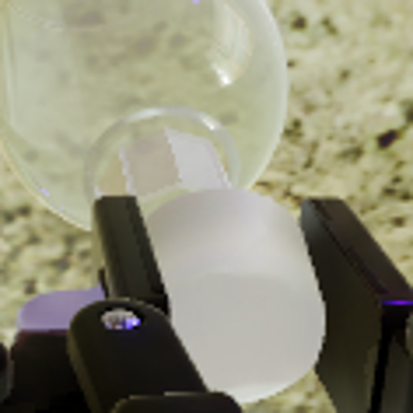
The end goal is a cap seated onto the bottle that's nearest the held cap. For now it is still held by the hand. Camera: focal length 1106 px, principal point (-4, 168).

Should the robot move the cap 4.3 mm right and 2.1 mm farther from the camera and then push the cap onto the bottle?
No. That move goes the wrong way. Swing the cap's rear end 4.0° right, pivoting on its leading end. Shift the cap 4.3 mm left and 2.1 mm farther from the camera. Then push it straight on.
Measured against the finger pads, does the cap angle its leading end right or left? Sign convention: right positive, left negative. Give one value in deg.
1.3
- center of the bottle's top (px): (179, 237)
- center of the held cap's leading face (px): (214, 258)
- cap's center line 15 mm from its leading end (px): (228, 325)
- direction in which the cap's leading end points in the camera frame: [0.02, -0.58, 0.81]
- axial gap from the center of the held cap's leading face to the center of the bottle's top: 9.9 mm
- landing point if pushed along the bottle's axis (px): (201, 220)
